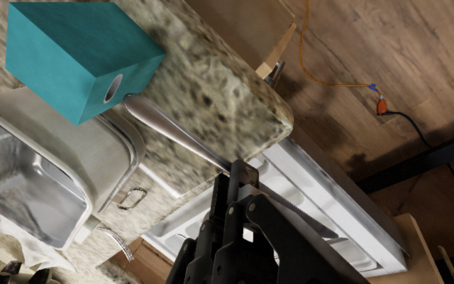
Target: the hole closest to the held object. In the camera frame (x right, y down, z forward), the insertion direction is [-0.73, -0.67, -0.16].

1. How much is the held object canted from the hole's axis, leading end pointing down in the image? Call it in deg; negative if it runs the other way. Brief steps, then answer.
Leading end at (123,96)
50 mm back along its center line: (188,140)
If it were straight, that would be at (183,148)
The difference has a component of 9.8 px up in the image
At about 1.45 px/mm, that's 9.8 / 1.45 = 6.8 mm
Its back end leans asin(6.8 / 50) = 8° that way, so its leading end points down in the image
Final answer: 8

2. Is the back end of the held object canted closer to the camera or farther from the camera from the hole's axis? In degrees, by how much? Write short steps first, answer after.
If it were straight, the held object would be seen about 73° from end-on
It's seen about 83° from end-on
Its back end leans 83 - 73 = 10° farther from the camera, so its leading end points closer to the camera
Final answer: farther, 10°

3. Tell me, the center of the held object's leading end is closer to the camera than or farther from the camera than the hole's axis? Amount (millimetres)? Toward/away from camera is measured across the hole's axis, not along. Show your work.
Leading end at (123,96), hole at (113,89)
Gap along the axis ≈ 4.8 mm
Pushed straight in, it lands at (117,90)
Its miss has a component of 4.6 px farther from the camera
Scale that way ≈ 0.6 px/mm
Offset = 4.6 / 0.6 = 7.7 mm
Final answer: farther, 7.7 mm
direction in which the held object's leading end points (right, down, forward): [-0.76, -0.56, -0.33]
